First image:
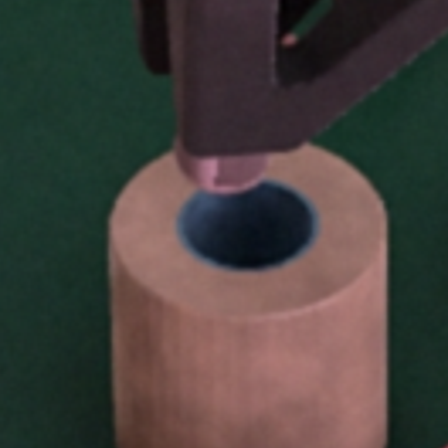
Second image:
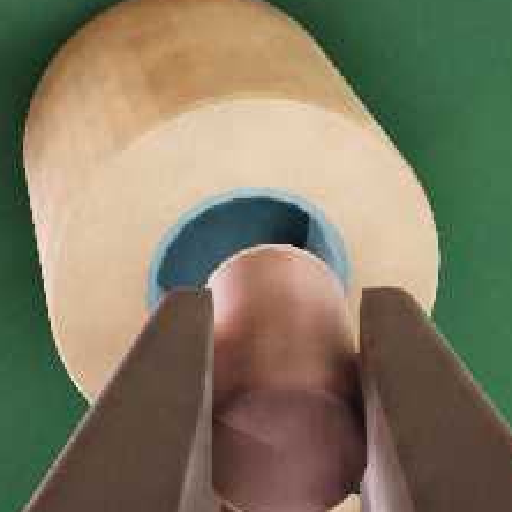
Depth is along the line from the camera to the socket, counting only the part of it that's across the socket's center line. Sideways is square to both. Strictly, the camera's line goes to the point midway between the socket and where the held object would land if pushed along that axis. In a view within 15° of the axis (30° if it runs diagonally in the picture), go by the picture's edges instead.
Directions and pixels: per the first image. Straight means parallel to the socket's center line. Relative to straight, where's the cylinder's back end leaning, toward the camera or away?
It's leaning toward the camera.
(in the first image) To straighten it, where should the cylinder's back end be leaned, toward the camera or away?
It should be leaned away from the camera.
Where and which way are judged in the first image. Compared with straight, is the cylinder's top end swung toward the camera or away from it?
The top end is swung toward the camera.
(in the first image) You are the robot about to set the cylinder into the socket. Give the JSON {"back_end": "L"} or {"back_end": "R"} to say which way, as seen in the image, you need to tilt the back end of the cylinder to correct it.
{"back_end": "L"}
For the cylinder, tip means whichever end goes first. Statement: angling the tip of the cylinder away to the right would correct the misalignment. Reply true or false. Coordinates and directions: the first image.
true
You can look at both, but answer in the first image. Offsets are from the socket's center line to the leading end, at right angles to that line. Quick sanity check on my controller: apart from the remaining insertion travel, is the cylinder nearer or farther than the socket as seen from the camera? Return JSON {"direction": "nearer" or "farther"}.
{"direction": "nearer"}
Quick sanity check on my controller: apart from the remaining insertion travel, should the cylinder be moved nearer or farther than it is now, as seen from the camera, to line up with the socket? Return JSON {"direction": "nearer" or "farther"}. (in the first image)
{"direction": "farther"}
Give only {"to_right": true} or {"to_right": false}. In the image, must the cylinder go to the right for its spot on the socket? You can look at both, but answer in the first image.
{"to_right": true}
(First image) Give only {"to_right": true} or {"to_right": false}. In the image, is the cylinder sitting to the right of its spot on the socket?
{"to_right": false}
